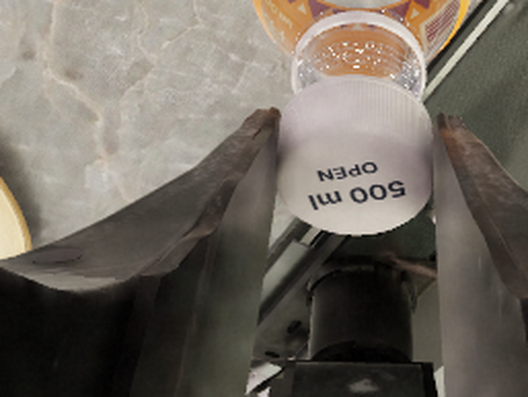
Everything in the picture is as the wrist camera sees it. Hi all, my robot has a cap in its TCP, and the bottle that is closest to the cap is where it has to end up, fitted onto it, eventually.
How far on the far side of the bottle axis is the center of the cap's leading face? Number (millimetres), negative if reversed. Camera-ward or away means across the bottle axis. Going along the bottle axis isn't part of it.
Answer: -0.2

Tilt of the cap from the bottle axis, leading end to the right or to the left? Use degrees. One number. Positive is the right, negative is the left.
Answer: 0.4

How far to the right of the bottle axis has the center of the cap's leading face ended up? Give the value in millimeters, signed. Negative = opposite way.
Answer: 0.1

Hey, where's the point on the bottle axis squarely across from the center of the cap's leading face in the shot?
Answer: (355, 134)

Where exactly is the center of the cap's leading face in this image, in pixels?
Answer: (355, 134)

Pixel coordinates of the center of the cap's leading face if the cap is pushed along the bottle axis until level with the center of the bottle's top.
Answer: (356, 113)

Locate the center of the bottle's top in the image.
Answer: (355, 114)

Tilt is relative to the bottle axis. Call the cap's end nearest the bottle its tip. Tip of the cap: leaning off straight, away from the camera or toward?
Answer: Toward

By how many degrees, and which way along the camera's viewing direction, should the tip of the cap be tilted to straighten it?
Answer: 4.1° away from the camera

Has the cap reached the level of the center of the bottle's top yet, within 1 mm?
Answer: no

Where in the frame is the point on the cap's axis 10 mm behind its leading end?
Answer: (354, 170)

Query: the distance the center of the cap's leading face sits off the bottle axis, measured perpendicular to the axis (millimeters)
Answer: 0.2

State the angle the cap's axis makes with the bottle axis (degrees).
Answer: 4.1
